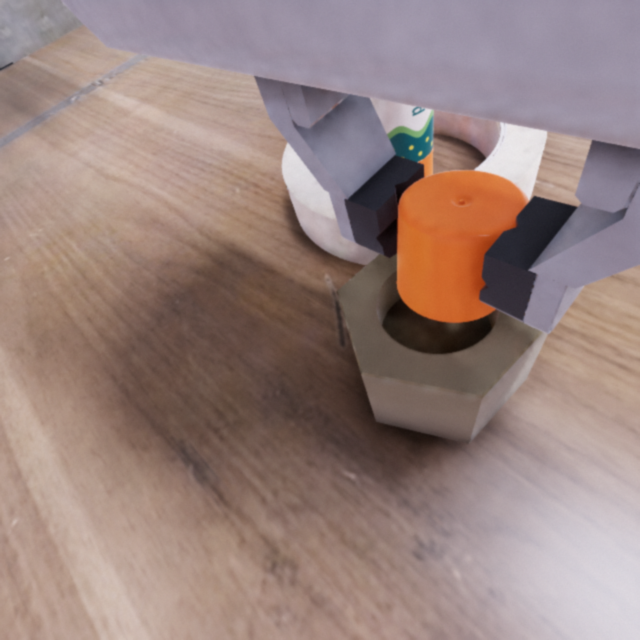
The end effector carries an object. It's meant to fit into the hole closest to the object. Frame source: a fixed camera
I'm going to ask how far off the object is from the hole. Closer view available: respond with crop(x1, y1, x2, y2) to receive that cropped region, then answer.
crop(310, 160, 550, 400)
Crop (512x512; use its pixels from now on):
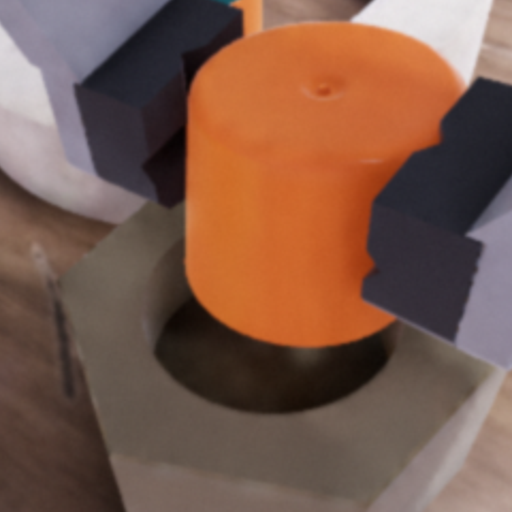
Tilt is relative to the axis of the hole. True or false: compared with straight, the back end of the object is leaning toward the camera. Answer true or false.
false
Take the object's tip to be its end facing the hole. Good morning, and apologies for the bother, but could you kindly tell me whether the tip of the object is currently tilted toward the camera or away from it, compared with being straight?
Toward
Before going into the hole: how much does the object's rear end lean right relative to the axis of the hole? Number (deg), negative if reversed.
3.2
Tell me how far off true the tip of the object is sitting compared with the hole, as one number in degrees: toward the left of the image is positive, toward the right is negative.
3.2°
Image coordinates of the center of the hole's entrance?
(267, 303)
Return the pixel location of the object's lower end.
(297, 263)
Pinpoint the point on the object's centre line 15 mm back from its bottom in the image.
(312, 161)
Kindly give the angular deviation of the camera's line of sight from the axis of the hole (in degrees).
35.9
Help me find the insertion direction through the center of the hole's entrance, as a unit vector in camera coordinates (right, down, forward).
[0.22, 0.55, 0.80]
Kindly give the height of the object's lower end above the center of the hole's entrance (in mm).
7.7
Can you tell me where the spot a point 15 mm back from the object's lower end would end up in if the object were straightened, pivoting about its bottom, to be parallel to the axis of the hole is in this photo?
(304, 175)
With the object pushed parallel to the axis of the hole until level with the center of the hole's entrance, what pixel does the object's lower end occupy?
(294, 301)
